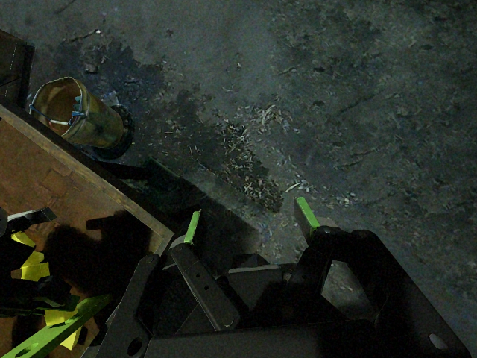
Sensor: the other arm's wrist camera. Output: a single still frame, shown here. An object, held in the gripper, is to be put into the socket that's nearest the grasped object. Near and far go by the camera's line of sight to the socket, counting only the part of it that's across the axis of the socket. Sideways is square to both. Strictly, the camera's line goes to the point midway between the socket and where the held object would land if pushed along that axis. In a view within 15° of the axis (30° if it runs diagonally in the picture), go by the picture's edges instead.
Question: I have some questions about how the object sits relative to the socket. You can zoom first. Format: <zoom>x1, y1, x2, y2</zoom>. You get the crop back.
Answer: <zoom>30, 258, 130, 358</zoom>
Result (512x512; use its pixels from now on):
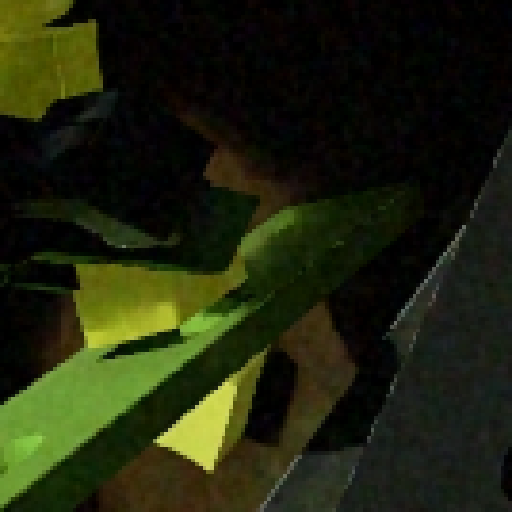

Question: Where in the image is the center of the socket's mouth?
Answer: (180, 325)

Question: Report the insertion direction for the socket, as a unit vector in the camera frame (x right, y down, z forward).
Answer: [0.24, 0.97, -0.04]

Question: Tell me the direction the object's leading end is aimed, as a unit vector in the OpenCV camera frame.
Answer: [0.27, 0.96, 0.00]

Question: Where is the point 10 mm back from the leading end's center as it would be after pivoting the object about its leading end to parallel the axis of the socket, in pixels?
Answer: (166, 285)

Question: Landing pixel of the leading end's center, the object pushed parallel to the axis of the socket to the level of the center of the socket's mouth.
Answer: (176, 337)

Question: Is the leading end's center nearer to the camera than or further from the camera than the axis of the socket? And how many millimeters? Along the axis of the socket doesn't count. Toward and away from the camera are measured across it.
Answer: Unclear from this view: probably between 23.0 mm nearer and 6.0 mm nearer. I'd look again from closer, or from another side.
